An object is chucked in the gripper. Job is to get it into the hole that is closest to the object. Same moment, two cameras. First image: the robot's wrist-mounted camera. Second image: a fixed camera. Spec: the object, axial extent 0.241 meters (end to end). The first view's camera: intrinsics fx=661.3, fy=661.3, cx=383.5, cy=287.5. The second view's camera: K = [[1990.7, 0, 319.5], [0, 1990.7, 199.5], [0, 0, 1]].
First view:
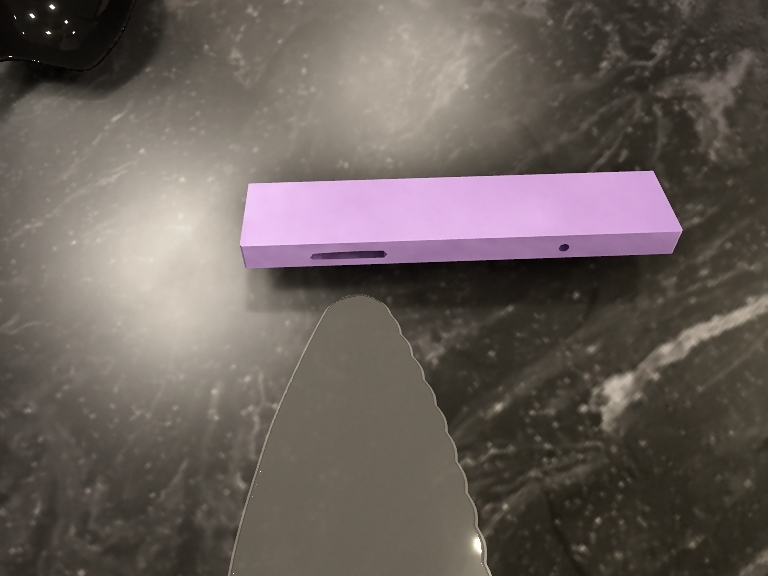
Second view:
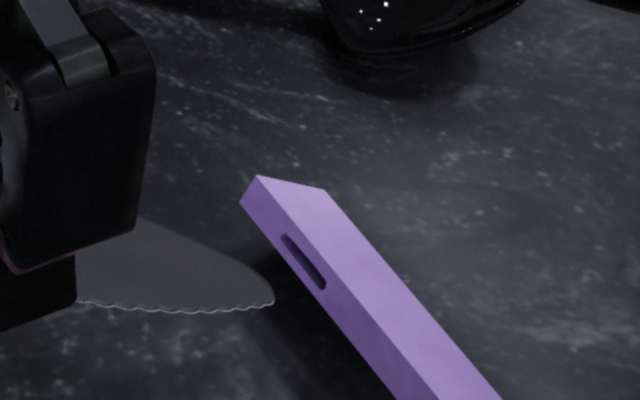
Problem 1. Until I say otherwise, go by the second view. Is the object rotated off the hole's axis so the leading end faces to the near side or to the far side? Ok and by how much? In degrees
1 degree to the near side
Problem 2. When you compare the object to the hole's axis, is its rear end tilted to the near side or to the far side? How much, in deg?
1 degree to the far side
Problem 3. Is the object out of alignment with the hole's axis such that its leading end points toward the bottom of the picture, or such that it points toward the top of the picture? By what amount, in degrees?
0 degrees
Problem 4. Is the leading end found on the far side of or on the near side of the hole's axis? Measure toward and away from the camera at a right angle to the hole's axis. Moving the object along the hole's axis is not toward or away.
Far side
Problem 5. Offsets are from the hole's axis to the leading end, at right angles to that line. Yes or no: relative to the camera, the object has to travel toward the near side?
Yes
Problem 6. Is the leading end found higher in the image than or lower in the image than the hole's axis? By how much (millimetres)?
8 mm lower
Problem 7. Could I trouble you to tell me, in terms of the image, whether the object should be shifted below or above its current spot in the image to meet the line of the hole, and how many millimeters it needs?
Above, 8 mm
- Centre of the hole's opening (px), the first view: (348, 255)
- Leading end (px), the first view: (356, 293)
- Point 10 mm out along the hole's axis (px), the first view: (348, 278)
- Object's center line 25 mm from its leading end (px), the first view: (357, 358)
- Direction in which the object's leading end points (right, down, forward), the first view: [-0.04, -0.75, 0.66]
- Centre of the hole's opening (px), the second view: (303, 260)
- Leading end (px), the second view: (269, 284)
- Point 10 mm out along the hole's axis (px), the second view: (279, 256)
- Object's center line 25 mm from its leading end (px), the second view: (205, 274)
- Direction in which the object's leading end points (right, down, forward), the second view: [0.68, 0.14, 0.72]
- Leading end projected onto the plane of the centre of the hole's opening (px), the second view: (291, 288)
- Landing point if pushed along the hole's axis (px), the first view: (356, 273)
